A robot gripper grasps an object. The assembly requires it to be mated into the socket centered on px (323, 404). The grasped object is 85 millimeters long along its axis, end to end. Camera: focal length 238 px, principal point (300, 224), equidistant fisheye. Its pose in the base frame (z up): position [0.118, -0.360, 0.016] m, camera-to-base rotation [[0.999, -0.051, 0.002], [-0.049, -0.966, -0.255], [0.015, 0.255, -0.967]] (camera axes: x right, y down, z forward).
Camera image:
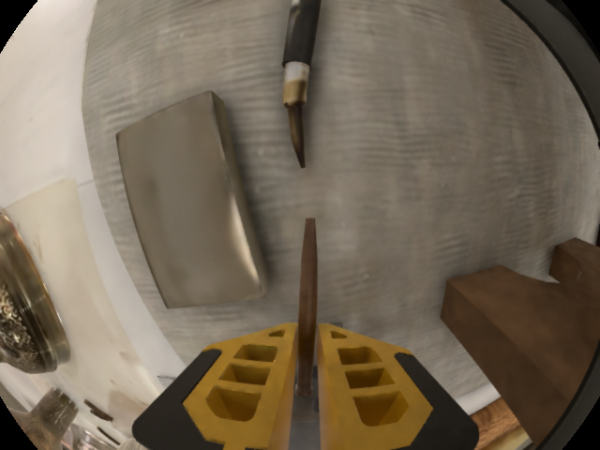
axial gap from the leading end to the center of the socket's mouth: 5.8 mm
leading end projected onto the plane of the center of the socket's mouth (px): (304, 398)
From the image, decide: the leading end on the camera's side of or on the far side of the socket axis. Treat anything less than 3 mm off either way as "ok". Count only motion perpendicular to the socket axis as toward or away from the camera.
far side
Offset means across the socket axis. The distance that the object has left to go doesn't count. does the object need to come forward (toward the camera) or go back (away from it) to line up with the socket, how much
forward, 4.2 mm
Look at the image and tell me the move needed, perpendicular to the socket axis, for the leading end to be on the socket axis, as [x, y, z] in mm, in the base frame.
[8.8, 0.0, 4.5]
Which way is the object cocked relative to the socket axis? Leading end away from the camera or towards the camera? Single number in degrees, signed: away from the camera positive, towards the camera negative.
0
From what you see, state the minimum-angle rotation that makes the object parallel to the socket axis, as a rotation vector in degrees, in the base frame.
[0, 0, 4]
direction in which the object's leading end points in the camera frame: [-0.01, 0.96, 0.26]
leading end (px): (304, 392)
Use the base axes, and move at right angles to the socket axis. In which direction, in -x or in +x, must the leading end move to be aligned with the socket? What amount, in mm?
8.8 mm +x
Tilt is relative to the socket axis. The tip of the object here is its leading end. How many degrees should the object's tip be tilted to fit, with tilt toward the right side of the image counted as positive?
4°
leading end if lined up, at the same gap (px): (323, 398)
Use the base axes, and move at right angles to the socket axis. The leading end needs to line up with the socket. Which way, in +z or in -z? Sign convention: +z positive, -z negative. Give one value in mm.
4.5
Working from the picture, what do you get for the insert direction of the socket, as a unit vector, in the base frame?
[0.00, -1.00, 0.00]
